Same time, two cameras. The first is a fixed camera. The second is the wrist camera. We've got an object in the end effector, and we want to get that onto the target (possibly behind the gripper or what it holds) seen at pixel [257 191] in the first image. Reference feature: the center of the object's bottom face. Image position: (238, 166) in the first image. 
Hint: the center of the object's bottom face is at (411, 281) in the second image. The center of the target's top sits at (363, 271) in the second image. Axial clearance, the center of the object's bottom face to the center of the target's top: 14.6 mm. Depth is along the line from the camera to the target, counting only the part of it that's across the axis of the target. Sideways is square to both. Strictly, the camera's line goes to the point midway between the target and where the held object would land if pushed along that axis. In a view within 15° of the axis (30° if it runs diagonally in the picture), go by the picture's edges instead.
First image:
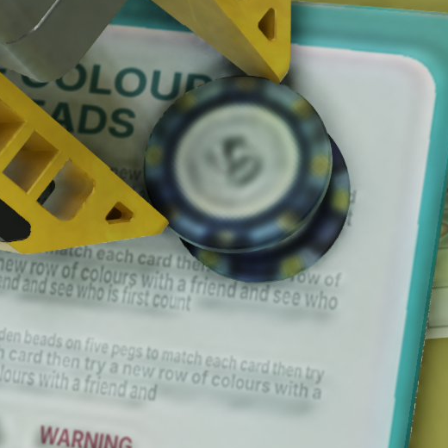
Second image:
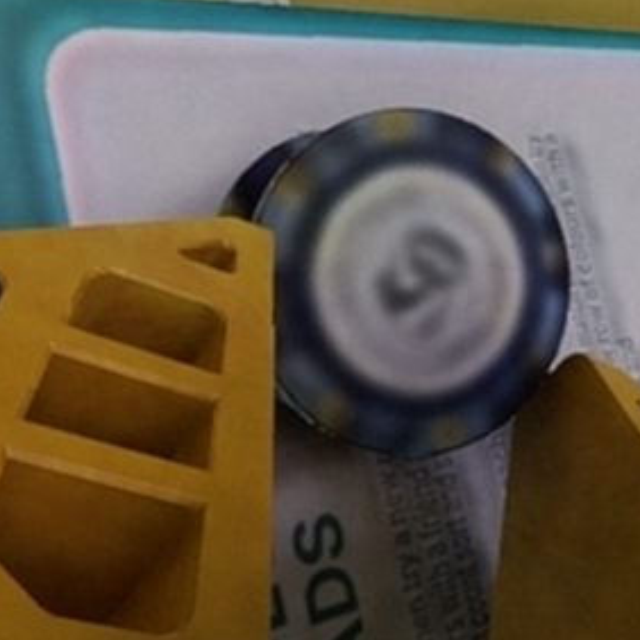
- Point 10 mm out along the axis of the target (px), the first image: (257, 183)
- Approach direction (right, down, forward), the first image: [0.16, 0.16, 0.97]
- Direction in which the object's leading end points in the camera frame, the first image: [0.28, 0.35, 0.89]
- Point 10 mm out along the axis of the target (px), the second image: (400, 252)
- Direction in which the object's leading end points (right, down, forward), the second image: [-0.39, 0.05, 0.92]
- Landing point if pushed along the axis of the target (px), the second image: (355, 306)
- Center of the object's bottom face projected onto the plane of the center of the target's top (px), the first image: (239, 178)
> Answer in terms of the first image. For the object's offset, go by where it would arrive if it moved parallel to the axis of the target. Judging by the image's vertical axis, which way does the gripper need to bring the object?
Down
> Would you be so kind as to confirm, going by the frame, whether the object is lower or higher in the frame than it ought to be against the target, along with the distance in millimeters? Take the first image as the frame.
Higher, 3.0 mm
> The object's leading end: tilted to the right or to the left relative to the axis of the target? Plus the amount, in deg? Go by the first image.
Right, 8°
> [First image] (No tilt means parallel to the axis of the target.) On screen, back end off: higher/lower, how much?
Higher, 12°
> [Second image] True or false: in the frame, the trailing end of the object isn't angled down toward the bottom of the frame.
False
